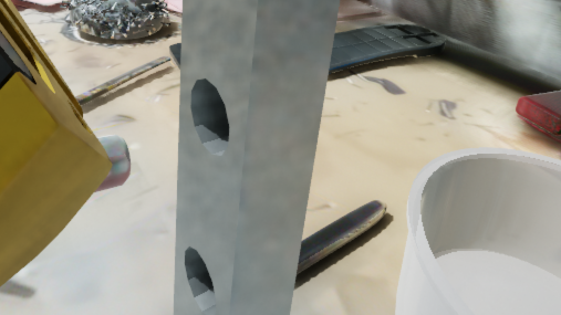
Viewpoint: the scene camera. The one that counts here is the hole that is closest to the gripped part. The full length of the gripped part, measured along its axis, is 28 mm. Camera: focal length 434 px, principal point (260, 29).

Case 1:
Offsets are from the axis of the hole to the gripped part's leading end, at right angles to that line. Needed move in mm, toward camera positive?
2.6 mm
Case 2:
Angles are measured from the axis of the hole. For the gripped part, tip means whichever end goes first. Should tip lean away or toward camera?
toward
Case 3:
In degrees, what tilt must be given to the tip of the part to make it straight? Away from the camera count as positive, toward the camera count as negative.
-3°
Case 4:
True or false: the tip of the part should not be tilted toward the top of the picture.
False
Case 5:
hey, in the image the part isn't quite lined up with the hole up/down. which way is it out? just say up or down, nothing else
down
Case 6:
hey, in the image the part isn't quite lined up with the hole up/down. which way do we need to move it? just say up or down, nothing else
up
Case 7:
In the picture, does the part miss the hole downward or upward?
It misses downward in the picture.
